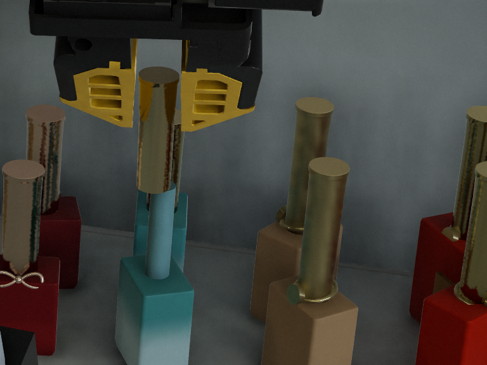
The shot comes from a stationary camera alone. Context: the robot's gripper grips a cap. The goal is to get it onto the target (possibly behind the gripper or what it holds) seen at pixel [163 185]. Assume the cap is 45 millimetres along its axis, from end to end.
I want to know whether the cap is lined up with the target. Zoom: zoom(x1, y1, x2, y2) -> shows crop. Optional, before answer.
zoom(90, 100, 220, 230)
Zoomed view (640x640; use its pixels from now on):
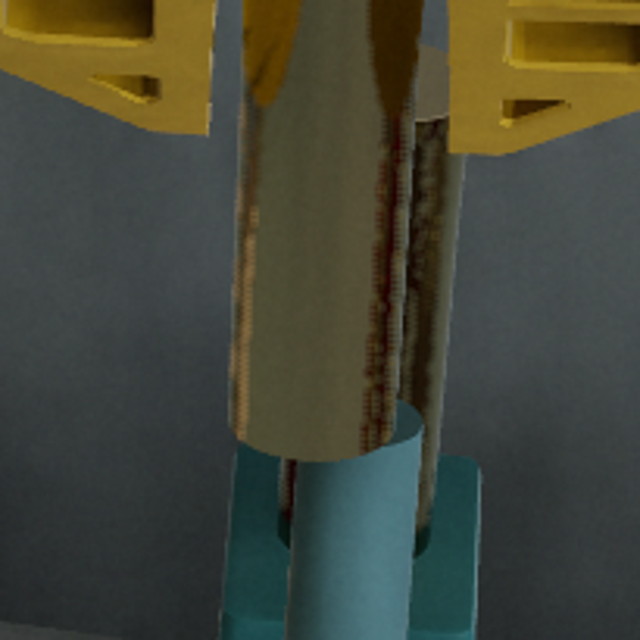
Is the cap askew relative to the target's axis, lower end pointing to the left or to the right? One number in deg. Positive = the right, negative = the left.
1.2
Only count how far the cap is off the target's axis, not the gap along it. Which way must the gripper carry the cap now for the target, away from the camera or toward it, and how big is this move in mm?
Away from the camera, 4.8 mm.
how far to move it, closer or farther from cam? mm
farther, 4.8 mm
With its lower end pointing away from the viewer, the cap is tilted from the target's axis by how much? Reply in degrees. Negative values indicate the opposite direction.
0.5
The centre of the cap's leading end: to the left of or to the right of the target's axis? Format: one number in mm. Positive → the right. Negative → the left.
-3.7
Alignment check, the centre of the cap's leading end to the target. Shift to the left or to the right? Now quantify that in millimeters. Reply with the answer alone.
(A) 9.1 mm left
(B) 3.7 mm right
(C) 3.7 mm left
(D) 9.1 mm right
B
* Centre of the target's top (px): (361, 418)
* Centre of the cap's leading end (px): (312, 422)
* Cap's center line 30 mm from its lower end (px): (330, 59)
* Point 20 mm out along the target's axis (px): (380, 179)
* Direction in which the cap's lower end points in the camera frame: [-0.07, 0.89, 0.46]
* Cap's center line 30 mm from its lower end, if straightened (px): (338, 58)
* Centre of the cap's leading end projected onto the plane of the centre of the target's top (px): (310, 444)
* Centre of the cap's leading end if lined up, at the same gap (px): (363, 397)
